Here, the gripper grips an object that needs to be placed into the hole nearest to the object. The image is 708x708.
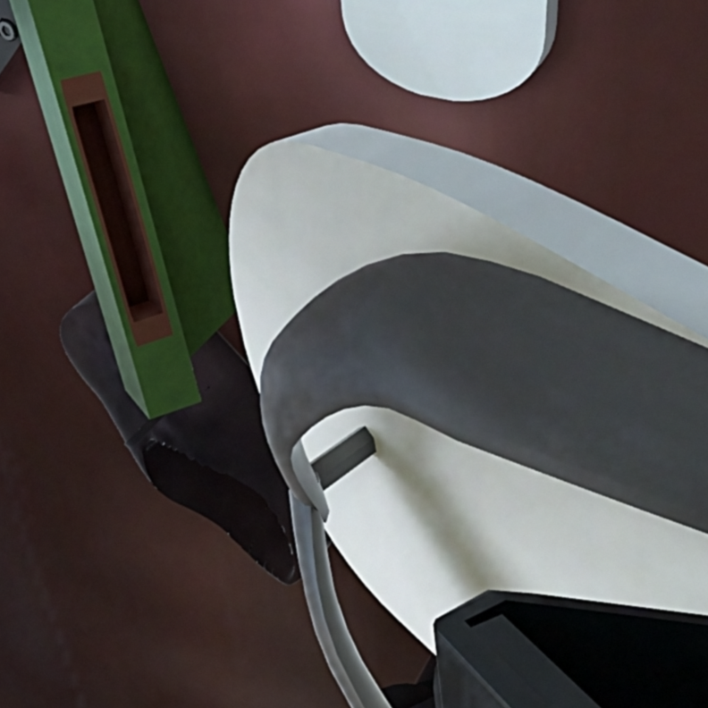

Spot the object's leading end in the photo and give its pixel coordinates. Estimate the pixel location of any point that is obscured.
(262, 318)
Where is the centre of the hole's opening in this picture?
(119, 214)
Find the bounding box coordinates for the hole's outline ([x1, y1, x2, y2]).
[71, 98, 164, 322]
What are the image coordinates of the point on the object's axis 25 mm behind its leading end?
(315, 351)
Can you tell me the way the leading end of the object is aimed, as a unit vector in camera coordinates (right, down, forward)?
[-0.51, -0.32, 0.80]
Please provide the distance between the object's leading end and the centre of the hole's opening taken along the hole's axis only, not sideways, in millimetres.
182
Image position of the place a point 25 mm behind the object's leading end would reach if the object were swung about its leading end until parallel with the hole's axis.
(302, 345)
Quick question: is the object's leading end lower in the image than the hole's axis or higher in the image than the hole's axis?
Higher
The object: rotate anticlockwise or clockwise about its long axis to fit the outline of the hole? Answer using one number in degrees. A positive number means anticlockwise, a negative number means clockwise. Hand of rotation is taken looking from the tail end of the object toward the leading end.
-1
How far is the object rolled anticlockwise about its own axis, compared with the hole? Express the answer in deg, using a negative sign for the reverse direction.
1
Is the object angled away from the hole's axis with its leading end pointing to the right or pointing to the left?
Left
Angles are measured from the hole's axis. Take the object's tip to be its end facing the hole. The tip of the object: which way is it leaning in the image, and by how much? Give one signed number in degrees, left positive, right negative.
7°
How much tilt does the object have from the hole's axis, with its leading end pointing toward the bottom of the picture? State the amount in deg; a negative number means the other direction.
-4
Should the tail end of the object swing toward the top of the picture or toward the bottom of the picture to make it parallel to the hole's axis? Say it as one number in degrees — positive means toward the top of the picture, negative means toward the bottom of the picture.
4
